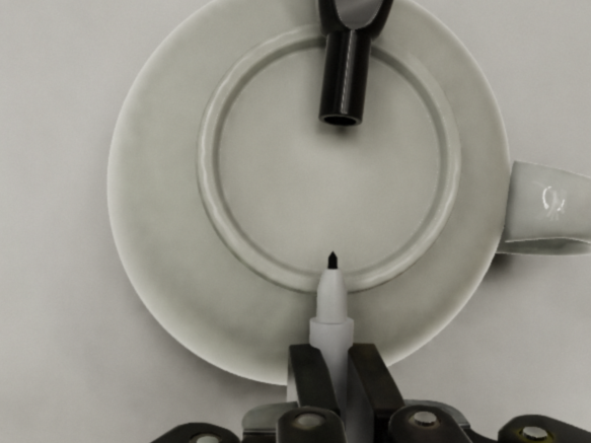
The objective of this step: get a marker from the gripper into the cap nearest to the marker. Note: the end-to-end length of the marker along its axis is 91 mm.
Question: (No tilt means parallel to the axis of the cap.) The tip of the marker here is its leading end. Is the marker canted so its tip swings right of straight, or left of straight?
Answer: Left

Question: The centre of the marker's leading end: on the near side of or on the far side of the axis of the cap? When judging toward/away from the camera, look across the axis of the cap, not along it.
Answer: near side

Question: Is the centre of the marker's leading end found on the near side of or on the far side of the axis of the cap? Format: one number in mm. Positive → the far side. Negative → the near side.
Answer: -3

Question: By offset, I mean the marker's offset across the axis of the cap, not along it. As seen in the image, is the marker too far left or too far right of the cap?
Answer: Too far right

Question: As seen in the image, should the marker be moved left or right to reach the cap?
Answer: Left

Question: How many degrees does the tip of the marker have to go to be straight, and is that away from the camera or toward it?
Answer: 12°, away from the camera

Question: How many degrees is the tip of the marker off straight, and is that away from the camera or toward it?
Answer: 12°, toward the camera
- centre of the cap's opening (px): [340, 120]
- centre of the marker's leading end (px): [332, 250]
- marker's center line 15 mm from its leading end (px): [331, 315]
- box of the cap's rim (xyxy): [323, 115, 356, 125]
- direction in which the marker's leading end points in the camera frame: [0.00, -0.97, -0.26]
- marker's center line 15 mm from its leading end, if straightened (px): [325, 316]
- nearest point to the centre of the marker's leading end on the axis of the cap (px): [325, 251]
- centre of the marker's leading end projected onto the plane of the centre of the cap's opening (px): [348, 117]
